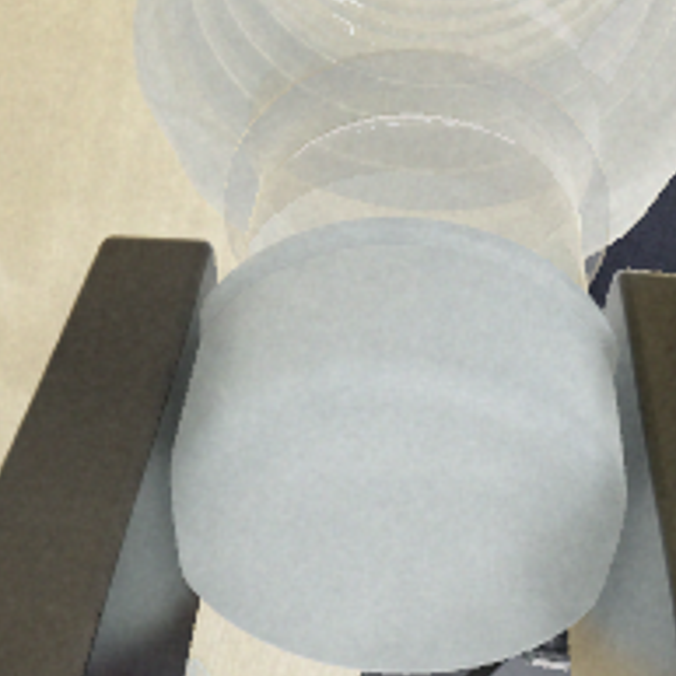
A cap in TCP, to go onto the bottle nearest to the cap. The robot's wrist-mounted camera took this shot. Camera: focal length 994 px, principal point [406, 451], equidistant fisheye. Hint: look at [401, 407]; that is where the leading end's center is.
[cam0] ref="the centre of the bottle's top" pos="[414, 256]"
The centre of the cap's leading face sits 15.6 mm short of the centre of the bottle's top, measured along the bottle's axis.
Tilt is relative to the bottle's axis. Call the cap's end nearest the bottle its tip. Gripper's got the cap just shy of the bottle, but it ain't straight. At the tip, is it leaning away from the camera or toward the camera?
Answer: Away

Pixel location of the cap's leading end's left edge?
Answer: [178, 393]

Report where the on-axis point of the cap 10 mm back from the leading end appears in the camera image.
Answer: [393, 525]

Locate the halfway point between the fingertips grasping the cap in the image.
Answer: [403, 376]

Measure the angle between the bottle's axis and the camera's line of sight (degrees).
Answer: 39 degrees

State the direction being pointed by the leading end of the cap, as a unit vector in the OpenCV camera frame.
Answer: [0.04, -0.71, 0.70]

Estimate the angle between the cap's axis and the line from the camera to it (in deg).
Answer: 43 degrees

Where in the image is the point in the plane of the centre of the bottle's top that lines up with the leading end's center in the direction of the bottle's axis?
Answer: [411, 256]
